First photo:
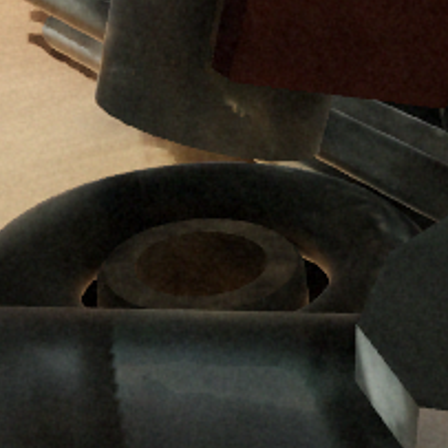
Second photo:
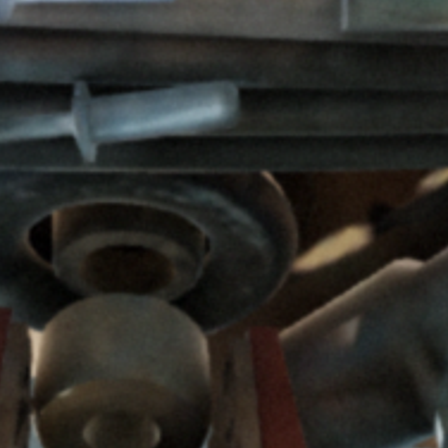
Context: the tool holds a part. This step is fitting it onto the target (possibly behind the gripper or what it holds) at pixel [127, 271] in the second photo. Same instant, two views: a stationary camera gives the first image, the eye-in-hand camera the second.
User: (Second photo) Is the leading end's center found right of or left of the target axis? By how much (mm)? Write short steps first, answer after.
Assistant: Leading end at [123, 356], target at [127, 271]
Gap along the axis ≈ 15.3 mm
Pushed straight on, it lands at [126, 262]
Its miss has a component of 1.2 px left
Scale that way ≈ 6.98 px/mm
Offset = 1.2 / 6.98 = 0.2 mm
Answer: Left, 0.2 mm
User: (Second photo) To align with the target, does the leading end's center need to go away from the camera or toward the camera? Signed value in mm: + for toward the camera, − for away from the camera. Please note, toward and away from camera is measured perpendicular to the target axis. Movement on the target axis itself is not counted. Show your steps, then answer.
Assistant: The second photo: leading end at [123, 356], target at [127, 271]
The first photo: leading end at [209, 121], target at [202, 262]
Let g be the gap along the axis, d the offset away from the second photo's camera, and s the offset to the right in the second photo
s ≈ -0.2 mm
In the second photo it looks 11.6 mm out along the axis: 0.84 g + 0.55 d = 11.6
In the first photo it looks 2.0 mm across the axis (right is positive): -0.9 d + 0.44 s = 2.0
Solving: g = 15.3 mm, d = -2.3 mm
Answer: -2.3
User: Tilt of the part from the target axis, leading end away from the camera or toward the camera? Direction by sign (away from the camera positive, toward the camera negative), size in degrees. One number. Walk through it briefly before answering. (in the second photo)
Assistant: If it were straight, the part would be seen about 62° from end-on
It's seen about 44° from end-on
Its rear end leans 62 - 44 = 18° toward the camera, so its leading end points away from the camera
Answer: 18
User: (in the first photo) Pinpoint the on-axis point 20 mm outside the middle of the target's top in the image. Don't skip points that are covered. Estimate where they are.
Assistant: [186, 81]
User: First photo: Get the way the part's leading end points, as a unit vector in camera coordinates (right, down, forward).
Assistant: [-0.27, 0.90, 0.35]
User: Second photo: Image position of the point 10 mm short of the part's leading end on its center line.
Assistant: [121, 411]
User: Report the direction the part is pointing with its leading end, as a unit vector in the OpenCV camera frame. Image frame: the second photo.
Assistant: [-0.04, -0.39, 0.92]
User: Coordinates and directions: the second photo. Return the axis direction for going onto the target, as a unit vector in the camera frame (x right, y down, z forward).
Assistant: [-0.01, -0.65, 0.76]
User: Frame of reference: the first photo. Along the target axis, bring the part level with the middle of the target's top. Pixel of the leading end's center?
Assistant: [220, 255]
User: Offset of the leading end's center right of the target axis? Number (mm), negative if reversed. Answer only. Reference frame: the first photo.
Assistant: 2.0
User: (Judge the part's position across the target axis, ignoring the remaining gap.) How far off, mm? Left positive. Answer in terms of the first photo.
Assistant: -2.0 mm
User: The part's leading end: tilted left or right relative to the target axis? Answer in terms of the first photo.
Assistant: Left
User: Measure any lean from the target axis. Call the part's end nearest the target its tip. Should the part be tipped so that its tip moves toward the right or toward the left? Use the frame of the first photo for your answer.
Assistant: Its tip should move toward the right.
